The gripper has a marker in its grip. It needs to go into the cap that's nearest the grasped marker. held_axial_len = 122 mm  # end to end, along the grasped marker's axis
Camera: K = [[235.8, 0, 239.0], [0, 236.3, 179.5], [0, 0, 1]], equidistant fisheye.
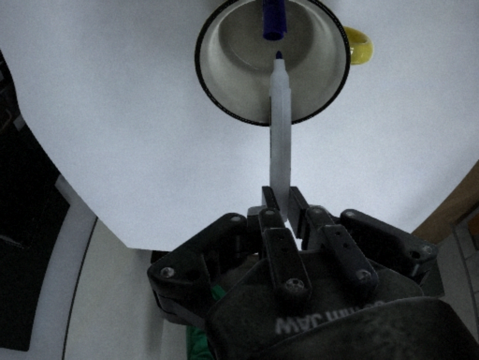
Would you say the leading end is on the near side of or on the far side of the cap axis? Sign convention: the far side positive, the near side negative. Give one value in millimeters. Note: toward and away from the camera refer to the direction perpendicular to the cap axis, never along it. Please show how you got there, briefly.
Leading end at (278, 50), cap at (273, 36)
Gap along the axis ≈ 15.6 mm
Pushed straight in, it lands at (278, 32)
Its miss has a component of 3.9 px to the near side
Scale that way ≈ 0.66 px/mm
Offset = 3.9 / 0.66 = 5.9 mm
Answer: -5.9
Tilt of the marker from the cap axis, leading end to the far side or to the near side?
Near side
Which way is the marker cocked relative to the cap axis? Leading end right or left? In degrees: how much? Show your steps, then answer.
Leading end at (278, 50)
50 mm back along its center line: (280, 119)
If it were straight, that would be at (279, 118)
The difference has a component of 1.2 px right
At about 1.49 px/mm, that's 1.2 / 1.49 = 0.8 mm
Its back end leans asin(0.8 / 50) = 1° that way, so its leading end points left
Answer: 1 degree left
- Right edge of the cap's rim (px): (282, 36)
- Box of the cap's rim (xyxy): [264, 32, 281, 40]
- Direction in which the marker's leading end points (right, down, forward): [-0.01, -0.98, -0.19]
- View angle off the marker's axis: 70 degrees
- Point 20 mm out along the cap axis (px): (273, 59)
